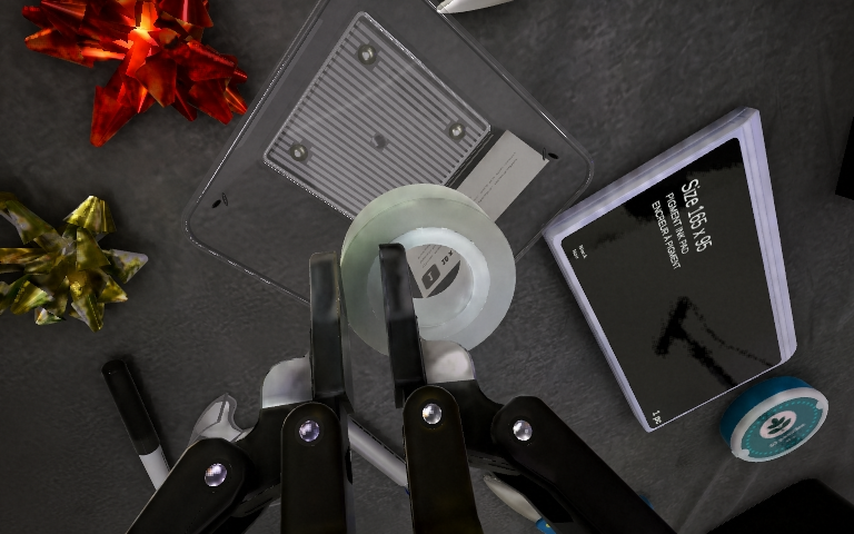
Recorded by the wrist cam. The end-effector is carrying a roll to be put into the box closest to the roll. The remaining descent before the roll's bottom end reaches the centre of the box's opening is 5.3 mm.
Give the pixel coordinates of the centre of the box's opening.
(398, 200)
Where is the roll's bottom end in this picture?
(421, 262)
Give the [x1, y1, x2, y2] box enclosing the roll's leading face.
[340, 183, 497, 331]
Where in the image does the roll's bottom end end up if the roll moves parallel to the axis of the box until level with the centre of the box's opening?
(418, 255)
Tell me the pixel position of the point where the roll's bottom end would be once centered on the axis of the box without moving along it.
(400, 206)
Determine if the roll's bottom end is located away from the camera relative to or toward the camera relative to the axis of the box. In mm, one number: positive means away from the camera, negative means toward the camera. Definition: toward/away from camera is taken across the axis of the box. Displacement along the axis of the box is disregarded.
21
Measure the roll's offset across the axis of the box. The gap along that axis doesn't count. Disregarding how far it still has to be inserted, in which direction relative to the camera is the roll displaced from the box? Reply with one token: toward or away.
away
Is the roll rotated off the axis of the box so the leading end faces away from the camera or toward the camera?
Away
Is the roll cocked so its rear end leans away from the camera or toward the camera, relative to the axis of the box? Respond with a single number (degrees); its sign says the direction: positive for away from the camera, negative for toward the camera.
-7
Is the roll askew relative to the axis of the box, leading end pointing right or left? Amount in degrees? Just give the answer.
0°
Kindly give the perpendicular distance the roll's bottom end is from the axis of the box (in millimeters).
21
